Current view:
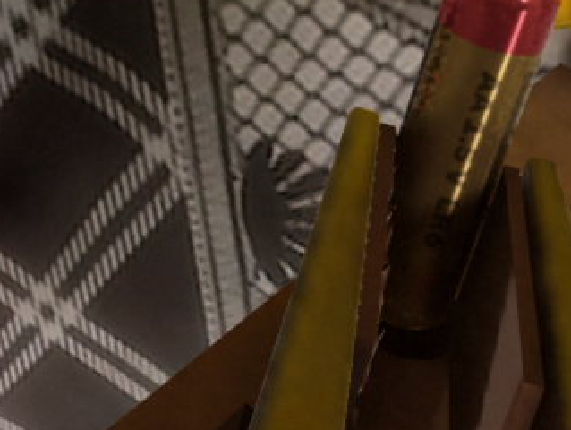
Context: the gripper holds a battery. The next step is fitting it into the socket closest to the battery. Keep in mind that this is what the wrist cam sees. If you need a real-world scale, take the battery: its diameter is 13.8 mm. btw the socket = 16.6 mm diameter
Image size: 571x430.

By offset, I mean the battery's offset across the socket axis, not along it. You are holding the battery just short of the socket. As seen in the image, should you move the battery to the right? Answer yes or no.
Yes
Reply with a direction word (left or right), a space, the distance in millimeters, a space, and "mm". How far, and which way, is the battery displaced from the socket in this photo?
left 1.6 mm
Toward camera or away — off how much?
2.8 mm toward the camera.
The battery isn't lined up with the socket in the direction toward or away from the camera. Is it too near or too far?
Too near
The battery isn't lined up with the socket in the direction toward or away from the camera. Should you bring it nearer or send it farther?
Farther
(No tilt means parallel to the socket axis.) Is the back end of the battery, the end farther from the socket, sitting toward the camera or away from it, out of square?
Away from it
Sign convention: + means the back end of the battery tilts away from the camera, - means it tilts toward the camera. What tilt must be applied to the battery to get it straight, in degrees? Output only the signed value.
-9
